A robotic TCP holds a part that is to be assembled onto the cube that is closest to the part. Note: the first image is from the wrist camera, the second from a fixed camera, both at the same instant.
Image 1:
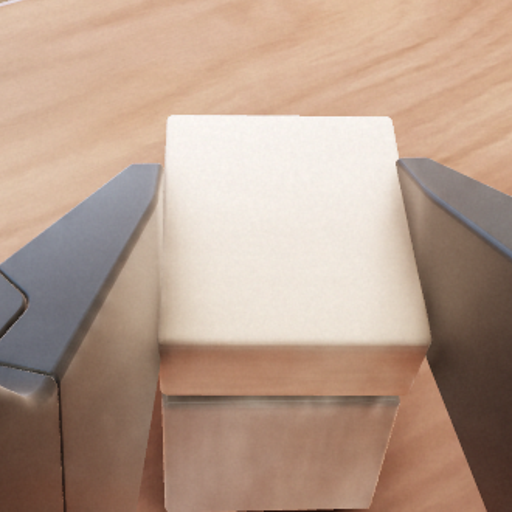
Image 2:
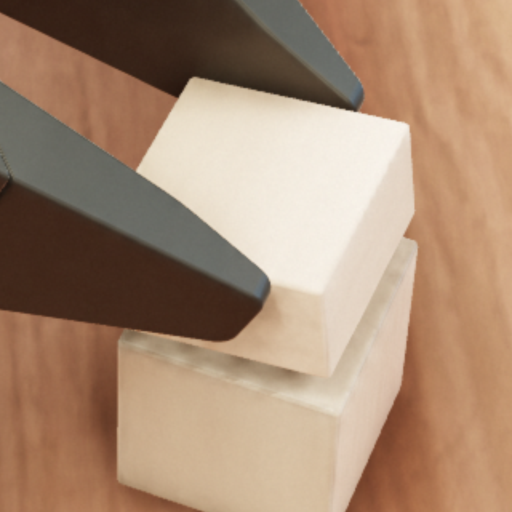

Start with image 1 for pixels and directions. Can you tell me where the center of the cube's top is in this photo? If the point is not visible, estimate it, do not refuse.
[273, 291]
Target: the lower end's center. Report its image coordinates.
[278, 277]
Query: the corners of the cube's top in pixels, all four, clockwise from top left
[166, 196], [363, 198], [403, 407], [160, 407]
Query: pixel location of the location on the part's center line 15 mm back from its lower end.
[285, 218]
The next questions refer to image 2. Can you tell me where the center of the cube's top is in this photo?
[268, 289]
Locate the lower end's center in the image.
[264, 268]
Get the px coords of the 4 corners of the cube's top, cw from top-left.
[199, 171], [420, 239], [341, 414], [111, 340]
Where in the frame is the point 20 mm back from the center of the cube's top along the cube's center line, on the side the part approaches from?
[272, 182]
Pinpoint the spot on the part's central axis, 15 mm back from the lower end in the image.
[253, 181]
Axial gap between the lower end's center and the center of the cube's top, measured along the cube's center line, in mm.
4.1 mm
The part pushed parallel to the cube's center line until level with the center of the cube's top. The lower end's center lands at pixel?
[263, 289]
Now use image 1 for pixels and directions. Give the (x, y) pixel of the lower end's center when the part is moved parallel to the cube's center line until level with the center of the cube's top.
[275, 295]
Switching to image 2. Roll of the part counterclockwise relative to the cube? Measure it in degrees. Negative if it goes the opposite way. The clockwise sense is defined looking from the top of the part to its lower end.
-1.1
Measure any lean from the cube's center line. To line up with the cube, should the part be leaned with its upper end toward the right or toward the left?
Its upper end should be leaned toward the right.
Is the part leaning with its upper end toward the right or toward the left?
Its upper end is leaning toward the left.
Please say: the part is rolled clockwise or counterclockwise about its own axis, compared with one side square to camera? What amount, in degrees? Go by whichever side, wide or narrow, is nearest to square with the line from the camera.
clockwise, 27.0 deg
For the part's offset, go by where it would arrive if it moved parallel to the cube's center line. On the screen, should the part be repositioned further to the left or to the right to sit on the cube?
It should be repositioned further to the right.
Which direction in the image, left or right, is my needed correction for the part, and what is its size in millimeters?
Right, 0.6 mm
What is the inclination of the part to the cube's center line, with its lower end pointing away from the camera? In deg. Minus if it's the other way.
-4.4
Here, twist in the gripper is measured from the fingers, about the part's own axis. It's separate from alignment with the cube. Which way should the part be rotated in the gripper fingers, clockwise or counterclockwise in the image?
Counterclockwise
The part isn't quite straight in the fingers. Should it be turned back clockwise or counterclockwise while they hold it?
It should be turned back counterclockwise, 1.7 degrees.
